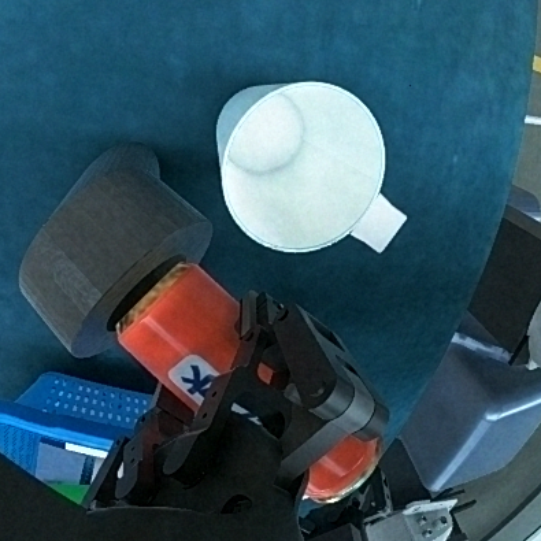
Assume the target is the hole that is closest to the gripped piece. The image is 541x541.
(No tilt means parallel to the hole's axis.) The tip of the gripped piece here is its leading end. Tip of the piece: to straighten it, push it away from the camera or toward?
Away
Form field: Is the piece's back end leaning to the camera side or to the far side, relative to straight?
The back end leans 13° to the far side.
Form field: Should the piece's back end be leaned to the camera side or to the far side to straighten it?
The back end should be leaned 13° to the camera side.
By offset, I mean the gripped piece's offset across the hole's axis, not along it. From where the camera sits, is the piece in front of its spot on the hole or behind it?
in front
